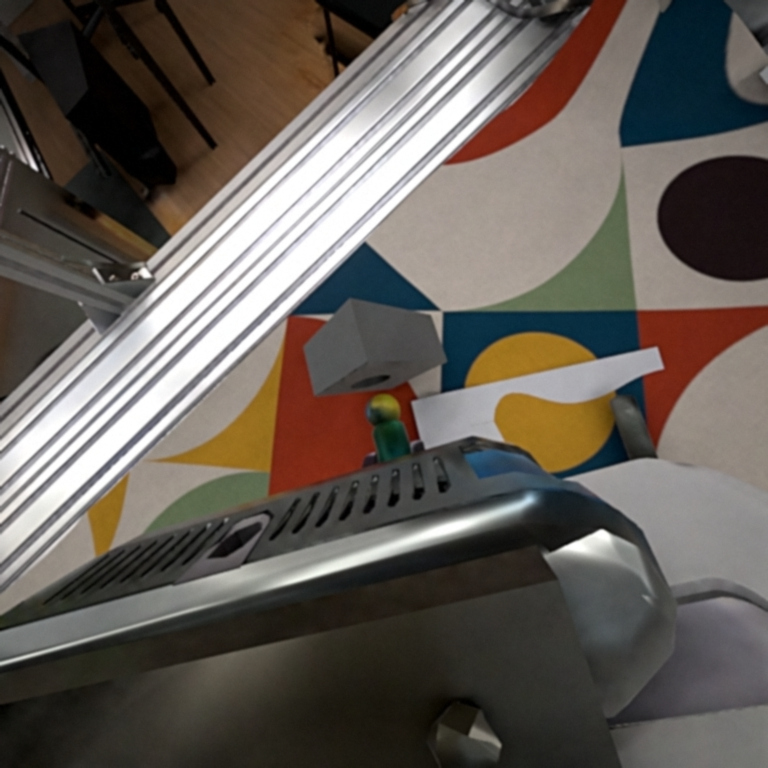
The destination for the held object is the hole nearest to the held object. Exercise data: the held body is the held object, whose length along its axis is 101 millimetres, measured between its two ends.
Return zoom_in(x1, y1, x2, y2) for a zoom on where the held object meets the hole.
zoom_in(290, 340, 440, 490)
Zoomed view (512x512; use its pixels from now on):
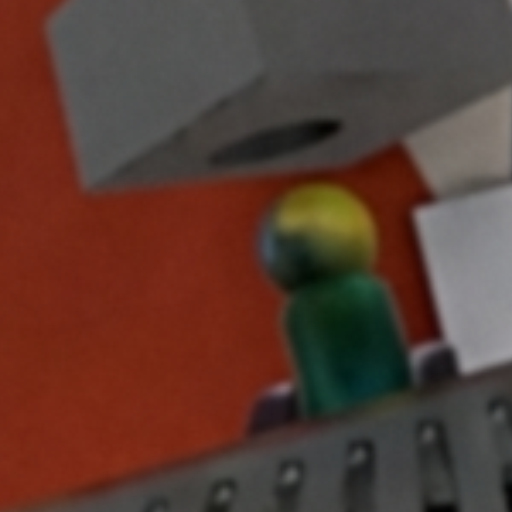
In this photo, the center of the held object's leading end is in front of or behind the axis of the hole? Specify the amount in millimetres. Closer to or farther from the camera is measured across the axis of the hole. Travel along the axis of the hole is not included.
Unclear from this view: probably between 5 mm in front and 11 mm behind. I'd look again from closer, or from another side.
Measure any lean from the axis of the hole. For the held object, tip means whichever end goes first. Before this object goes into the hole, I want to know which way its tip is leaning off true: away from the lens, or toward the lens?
Away from the lens
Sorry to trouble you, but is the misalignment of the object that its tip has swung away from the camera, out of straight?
Yes
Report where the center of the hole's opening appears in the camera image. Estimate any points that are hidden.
[275, 143]
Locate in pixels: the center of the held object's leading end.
[300, 189]
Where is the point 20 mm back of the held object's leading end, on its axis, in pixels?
[325, 274]
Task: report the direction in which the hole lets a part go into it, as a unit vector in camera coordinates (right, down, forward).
[-0.27, -0.94, 0.20]
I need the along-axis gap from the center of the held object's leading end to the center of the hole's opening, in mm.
11
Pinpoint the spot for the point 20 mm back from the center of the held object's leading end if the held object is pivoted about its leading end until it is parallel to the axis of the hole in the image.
[324, 276]
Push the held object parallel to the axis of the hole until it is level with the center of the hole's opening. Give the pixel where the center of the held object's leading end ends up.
[287, 141]
